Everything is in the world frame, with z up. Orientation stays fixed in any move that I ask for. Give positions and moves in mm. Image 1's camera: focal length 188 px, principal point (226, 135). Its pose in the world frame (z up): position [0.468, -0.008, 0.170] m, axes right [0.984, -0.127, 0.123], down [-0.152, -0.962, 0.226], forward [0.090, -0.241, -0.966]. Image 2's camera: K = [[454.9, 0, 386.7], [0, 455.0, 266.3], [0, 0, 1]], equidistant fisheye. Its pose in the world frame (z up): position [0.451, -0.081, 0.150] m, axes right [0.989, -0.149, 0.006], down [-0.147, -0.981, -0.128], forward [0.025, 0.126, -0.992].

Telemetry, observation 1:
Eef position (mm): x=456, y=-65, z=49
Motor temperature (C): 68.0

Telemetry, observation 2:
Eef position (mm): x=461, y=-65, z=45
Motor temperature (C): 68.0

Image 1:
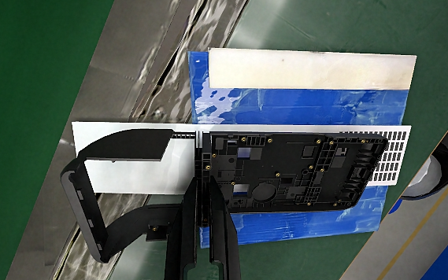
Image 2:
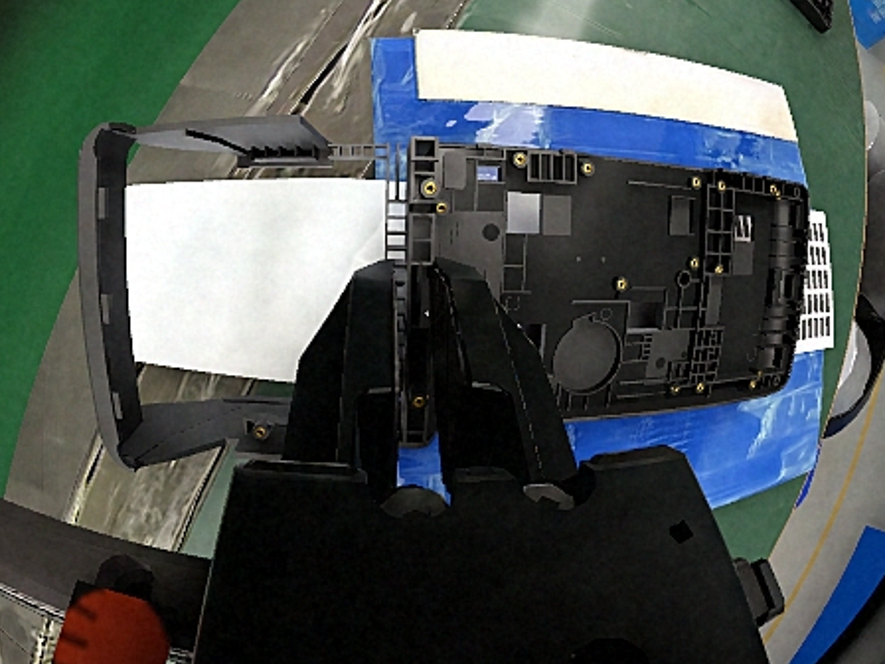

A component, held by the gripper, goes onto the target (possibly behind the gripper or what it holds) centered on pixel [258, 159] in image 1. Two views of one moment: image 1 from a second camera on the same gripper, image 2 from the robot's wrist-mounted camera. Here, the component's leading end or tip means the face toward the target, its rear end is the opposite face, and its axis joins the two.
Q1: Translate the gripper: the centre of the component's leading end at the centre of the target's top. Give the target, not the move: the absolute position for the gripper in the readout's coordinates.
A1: x=468, y=-63, z=26
